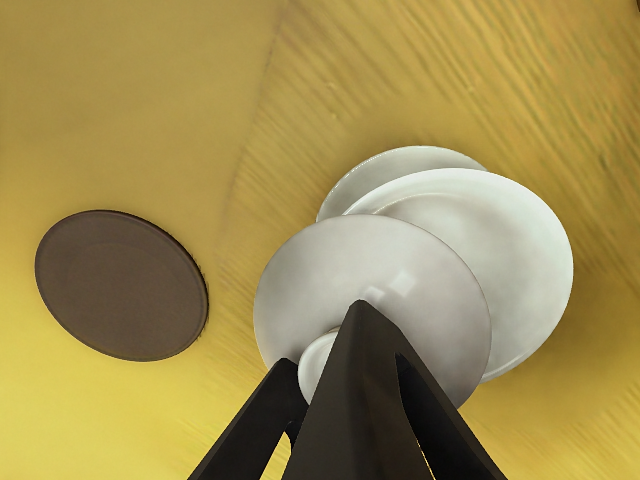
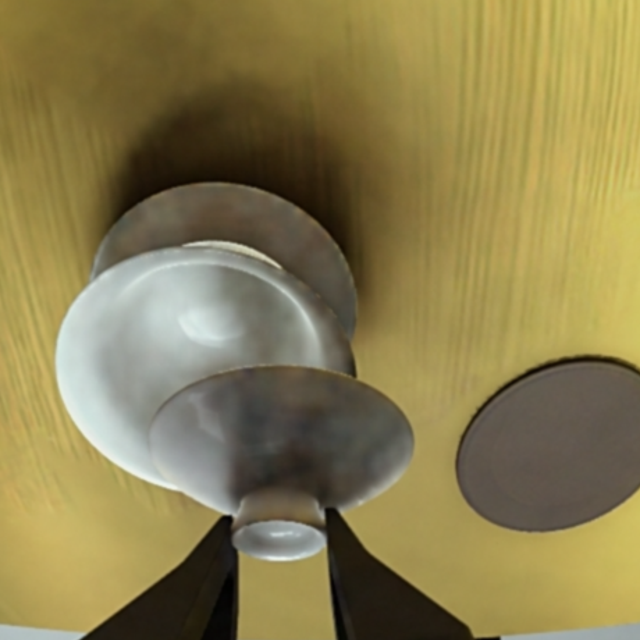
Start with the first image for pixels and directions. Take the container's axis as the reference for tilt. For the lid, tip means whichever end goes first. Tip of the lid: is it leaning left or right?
Right.
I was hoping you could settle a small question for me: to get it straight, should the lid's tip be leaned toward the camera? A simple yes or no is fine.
Yes
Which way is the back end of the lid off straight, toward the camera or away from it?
Toward the camera, by 13.2°.
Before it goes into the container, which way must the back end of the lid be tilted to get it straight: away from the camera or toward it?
The back end must be tilted 13.2° away from the camera.
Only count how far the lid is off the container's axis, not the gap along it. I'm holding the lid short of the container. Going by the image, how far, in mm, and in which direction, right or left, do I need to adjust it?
25.7 mm, right
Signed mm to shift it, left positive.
-25.7 mm
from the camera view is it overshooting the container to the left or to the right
to the left
